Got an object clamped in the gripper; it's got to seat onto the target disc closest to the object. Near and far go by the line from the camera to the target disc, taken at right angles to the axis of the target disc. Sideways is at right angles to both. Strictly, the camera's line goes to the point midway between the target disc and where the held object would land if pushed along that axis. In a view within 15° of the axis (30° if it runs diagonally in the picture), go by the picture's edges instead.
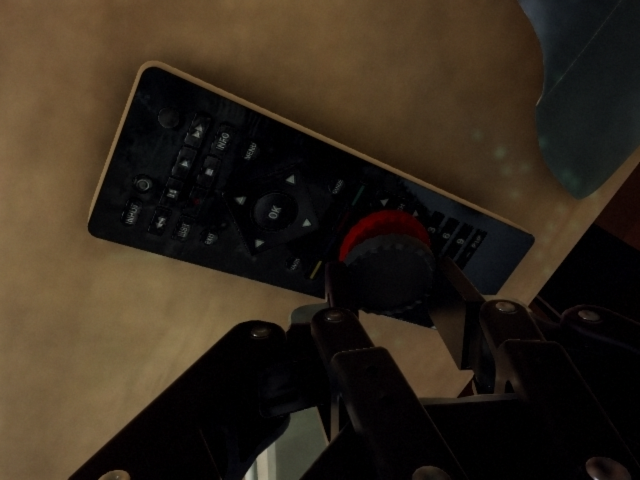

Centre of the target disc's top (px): (388, 258)
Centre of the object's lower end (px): (386, 269)
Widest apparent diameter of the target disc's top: 94 px
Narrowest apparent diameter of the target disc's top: 71 px
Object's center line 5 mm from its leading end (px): (389, 279)
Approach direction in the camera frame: [-0.28, -0.49, 0.82]
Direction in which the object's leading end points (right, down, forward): [-0.06, -0.63, 0.77]
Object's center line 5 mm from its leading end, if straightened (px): (392, 277)
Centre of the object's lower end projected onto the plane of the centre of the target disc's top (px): (380, 261)
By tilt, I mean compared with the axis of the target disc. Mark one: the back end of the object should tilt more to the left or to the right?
right
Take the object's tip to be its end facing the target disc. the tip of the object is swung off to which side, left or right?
right
